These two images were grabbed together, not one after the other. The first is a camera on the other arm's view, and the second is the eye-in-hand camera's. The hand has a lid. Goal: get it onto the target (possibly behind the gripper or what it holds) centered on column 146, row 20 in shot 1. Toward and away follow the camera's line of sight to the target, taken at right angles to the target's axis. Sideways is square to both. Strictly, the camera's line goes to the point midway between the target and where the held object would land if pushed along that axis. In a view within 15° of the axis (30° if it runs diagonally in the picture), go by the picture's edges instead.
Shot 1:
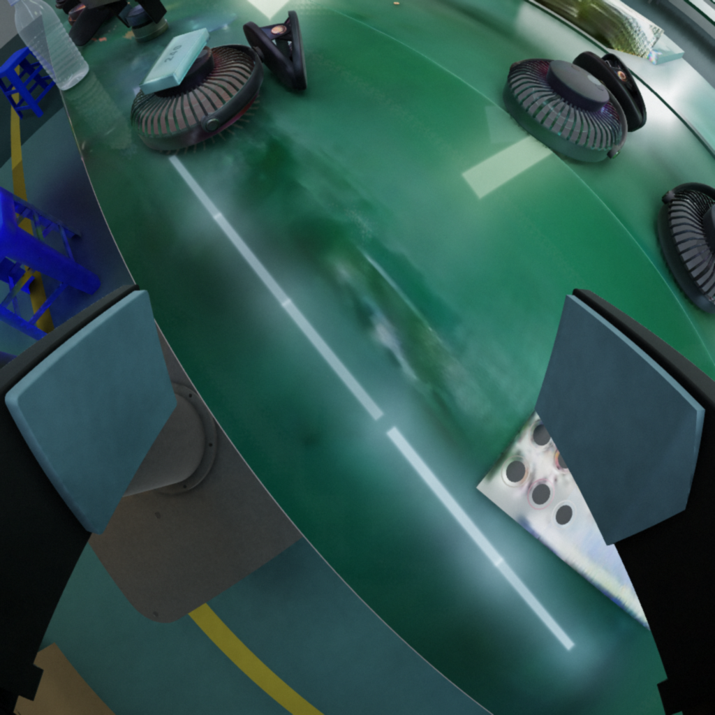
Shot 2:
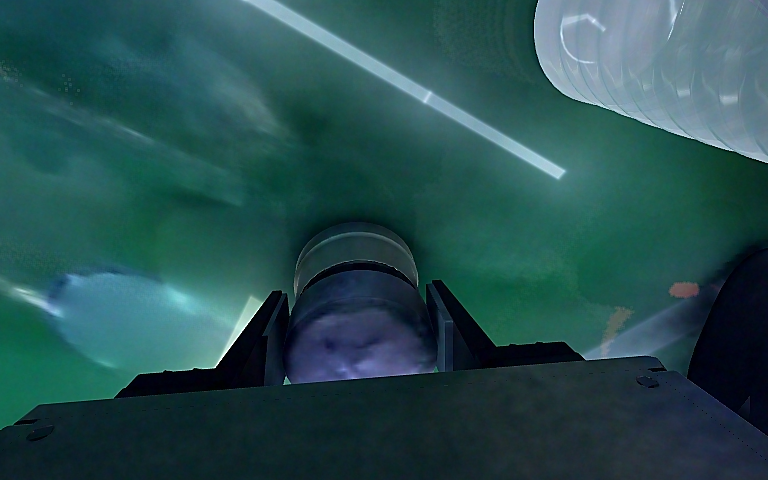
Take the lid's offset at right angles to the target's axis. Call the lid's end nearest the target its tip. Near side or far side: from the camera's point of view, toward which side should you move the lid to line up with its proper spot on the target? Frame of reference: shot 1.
Near side

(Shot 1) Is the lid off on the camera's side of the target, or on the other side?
the other side

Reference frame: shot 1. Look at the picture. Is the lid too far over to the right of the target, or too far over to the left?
right

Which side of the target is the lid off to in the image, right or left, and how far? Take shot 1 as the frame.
Right, 2 mm

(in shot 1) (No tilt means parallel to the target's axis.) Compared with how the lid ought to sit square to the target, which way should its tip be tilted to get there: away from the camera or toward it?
Toward it

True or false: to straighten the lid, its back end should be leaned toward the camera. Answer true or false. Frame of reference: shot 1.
false
